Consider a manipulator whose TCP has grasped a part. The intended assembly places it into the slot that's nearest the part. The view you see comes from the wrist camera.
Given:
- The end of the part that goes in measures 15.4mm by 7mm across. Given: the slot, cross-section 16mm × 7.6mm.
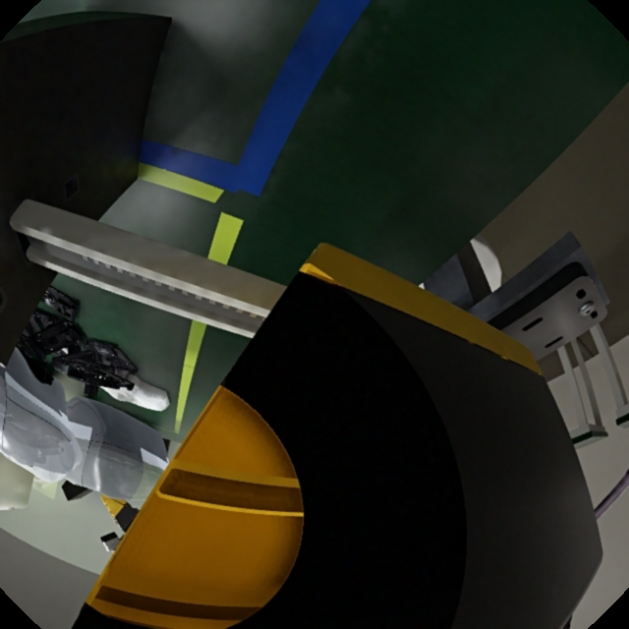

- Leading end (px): (25, 230)
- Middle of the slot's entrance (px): (29, 231)
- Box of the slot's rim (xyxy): [11, 195, 44, 264]
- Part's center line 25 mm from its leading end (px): (109, 260)
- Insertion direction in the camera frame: [-0.89, -0.32, -0.33]
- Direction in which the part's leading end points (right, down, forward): [-0.89, -0.30, -0.35]
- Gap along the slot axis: 3 mm
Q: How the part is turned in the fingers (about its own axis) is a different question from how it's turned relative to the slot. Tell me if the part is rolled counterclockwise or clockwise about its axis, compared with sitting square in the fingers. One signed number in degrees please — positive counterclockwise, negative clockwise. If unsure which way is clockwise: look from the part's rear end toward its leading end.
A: +10
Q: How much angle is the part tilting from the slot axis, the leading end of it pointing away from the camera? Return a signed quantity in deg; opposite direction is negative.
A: -1
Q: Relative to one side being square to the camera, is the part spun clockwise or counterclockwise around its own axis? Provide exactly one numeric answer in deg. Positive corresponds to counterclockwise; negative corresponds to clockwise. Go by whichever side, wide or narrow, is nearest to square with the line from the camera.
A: -28
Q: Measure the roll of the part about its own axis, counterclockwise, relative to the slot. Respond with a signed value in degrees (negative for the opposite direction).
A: +8
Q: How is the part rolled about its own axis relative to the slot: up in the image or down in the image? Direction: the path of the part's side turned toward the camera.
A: Down
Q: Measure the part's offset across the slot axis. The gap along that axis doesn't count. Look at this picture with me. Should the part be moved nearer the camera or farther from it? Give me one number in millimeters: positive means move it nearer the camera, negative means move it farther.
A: -5 mm
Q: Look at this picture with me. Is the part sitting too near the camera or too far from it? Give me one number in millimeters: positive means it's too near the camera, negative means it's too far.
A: +5 mm
